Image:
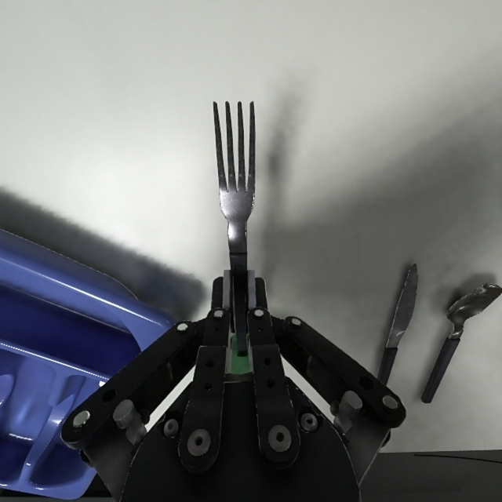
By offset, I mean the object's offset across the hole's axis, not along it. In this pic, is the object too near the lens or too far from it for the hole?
Too far

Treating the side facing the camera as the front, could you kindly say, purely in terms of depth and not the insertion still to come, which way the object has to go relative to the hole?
Toward the front

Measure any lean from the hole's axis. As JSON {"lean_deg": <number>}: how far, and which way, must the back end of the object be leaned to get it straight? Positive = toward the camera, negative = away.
{"lean_deg": -12}
